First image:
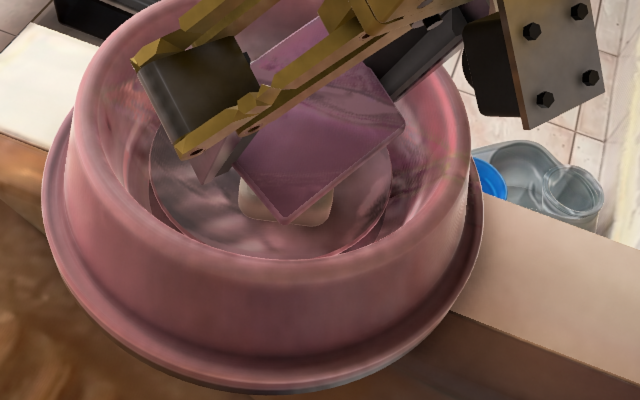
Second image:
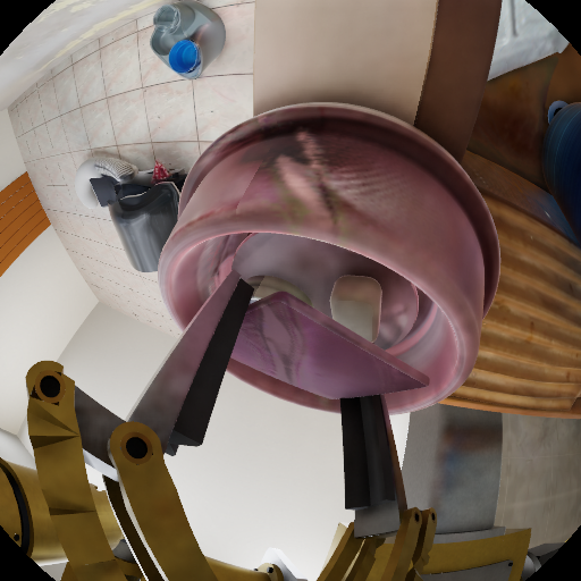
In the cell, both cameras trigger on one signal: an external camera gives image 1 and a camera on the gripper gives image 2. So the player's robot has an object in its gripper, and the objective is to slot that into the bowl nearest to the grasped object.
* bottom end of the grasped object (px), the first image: [305, 116]
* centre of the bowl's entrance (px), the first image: [278, 104]
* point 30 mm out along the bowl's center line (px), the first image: [284, 52]
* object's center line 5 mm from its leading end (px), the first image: [306, 107]
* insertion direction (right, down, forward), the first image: [-0.13, 0.56, 0.82]
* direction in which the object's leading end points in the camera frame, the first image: [-0.13, 0.57, 0.82]
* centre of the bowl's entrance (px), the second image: [298, 359]
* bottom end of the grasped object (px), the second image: [304, 353]
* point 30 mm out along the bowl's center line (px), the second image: [279, 415]
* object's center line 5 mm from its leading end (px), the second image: [301, 362]
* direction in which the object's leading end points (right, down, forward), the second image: [0.31, -0.72, 0.62]
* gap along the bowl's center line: 1.9 mm
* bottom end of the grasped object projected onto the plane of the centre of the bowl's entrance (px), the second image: [305, 349]
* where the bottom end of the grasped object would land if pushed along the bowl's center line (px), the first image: [304, 119]
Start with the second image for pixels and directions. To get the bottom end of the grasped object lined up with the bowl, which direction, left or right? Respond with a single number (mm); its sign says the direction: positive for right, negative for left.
-1.6
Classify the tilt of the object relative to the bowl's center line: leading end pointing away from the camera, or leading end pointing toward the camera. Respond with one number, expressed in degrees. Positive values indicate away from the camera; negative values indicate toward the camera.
0
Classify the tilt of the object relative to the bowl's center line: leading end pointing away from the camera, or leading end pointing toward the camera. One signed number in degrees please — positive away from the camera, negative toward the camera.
0
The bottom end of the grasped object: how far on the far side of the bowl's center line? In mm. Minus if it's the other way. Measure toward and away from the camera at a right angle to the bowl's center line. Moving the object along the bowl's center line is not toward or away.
-13.0
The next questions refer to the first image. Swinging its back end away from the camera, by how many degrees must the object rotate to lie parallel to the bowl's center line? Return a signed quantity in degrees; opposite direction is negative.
0
